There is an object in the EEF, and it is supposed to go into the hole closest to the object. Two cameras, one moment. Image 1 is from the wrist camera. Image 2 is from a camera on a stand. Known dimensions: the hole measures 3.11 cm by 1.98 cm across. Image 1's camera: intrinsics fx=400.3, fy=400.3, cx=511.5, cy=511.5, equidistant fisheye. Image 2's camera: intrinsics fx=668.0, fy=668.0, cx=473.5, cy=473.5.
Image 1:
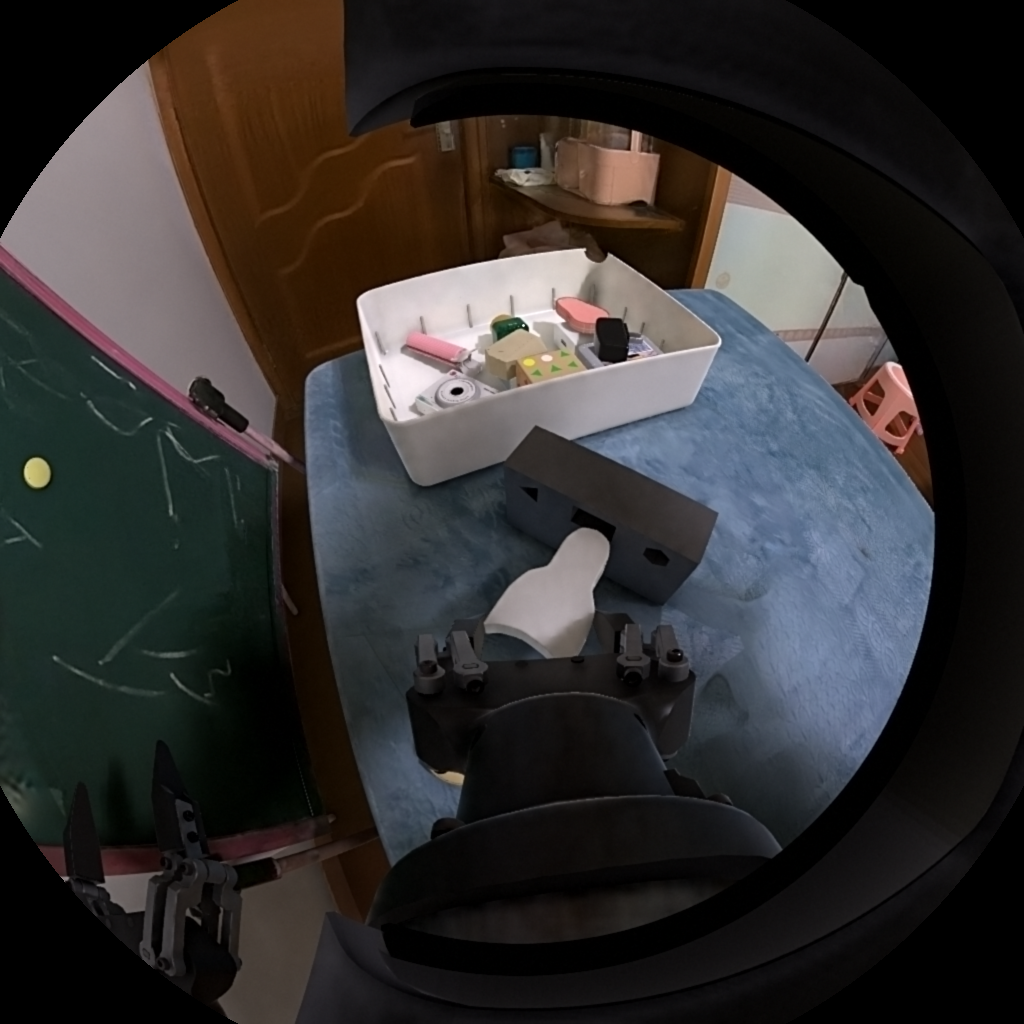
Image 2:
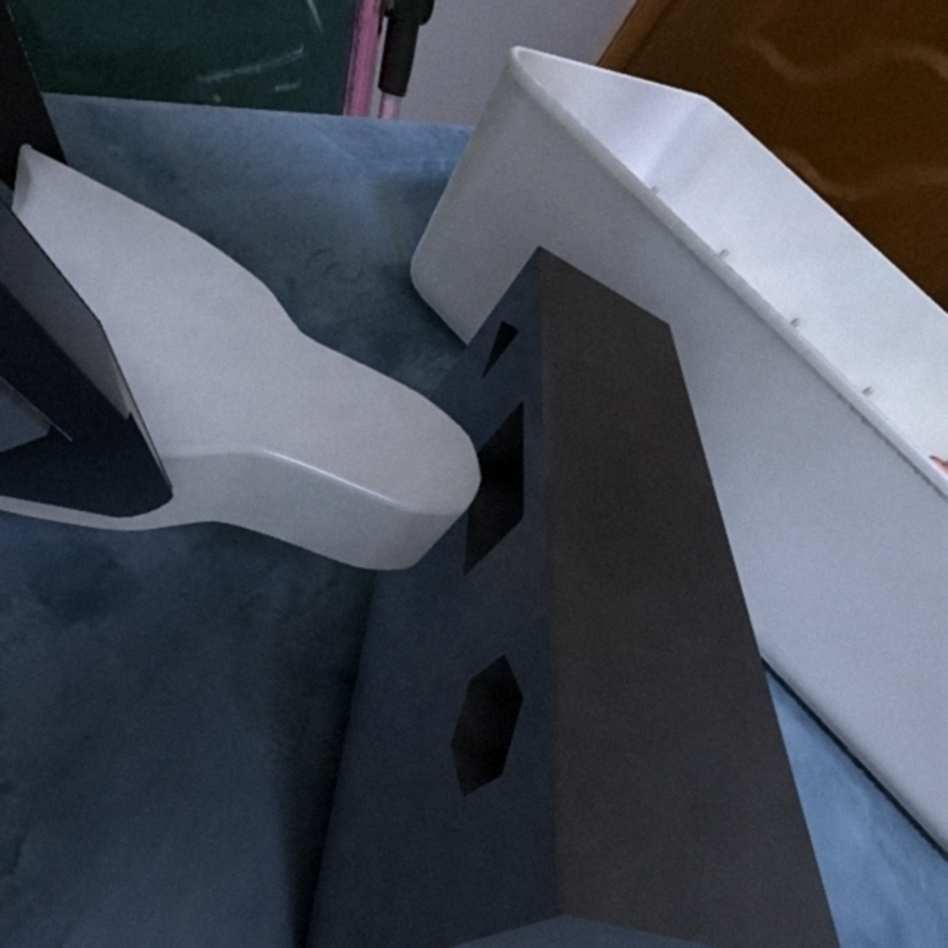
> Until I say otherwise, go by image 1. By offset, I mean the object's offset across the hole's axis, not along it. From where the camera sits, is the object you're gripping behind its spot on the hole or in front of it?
Behind
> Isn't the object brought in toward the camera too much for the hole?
No
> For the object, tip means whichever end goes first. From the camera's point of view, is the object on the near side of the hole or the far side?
The far side.
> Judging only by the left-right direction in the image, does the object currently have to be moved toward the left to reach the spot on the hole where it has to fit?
Yes
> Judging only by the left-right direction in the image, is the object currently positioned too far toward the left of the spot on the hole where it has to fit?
No
